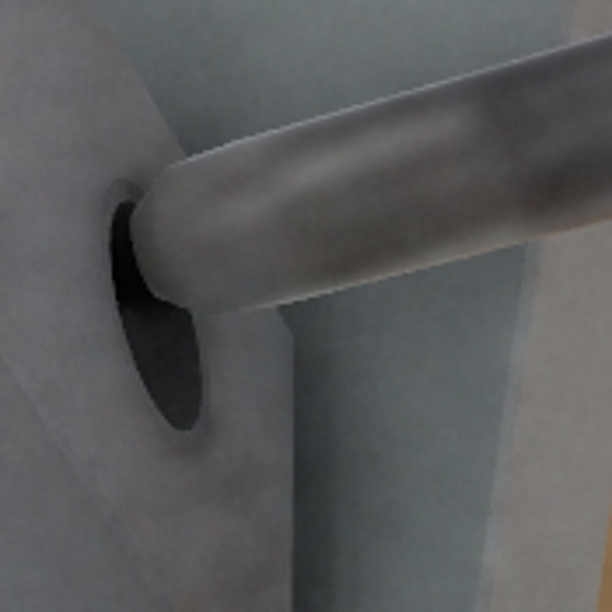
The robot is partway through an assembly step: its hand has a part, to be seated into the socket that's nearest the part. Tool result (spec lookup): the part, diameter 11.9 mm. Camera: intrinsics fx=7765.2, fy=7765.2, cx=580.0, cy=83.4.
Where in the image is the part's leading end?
(139, 255)
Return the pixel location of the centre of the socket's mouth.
(156, 315)
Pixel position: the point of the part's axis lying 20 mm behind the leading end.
(423, 177)
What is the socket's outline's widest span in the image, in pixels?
238 px
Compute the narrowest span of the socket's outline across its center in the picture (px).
70 px
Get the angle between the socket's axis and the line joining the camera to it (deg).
73°
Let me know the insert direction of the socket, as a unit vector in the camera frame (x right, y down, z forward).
[-0.94, 0.26, 0.23]
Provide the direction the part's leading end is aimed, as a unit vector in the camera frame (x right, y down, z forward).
[-0.94, 0.26, 0.23]
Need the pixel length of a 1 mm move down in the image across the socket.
15.1
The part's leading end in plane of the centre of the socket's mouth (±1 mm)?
Yes
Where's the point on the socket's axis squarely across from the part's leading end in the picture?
(166, 313)
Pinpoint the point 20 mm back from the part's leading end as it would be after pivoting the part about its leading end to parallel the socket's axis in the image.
(423, 176)
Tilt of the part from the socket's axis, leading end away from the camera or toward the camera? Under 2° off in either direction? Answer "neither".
neither
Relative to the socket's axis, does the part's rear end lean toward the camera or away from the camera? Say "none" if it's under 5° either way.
none
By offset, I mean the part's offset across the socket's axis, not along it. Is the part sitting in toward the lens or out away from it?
in
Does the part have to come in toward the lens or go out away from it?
out
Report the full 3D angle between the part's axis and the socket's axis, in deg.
0°
